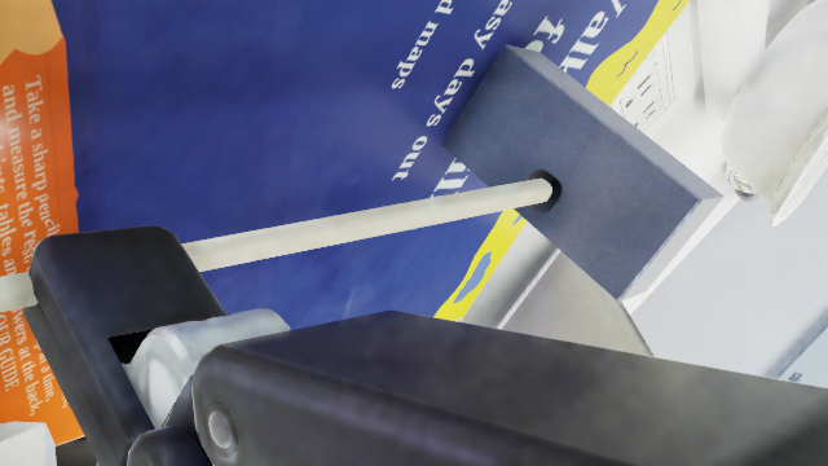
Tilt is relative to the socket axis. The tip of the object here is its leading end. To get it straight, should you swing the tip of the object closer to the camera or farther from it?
farther
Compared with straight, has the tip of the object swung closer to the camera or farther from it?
closer
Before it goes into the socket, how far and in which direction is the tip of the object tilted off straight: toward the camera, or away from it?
10° toward the camera
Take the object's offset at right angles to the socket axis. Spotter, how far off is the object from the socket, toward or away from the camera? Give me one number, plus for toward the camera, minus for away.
+4.1 mm
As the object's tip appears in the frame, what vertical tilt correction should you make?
Tip tilted down
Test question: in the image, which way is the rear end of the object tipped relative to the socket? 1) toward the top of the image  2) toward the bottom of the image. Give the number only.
2
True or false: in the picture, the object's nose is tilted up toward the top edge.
True
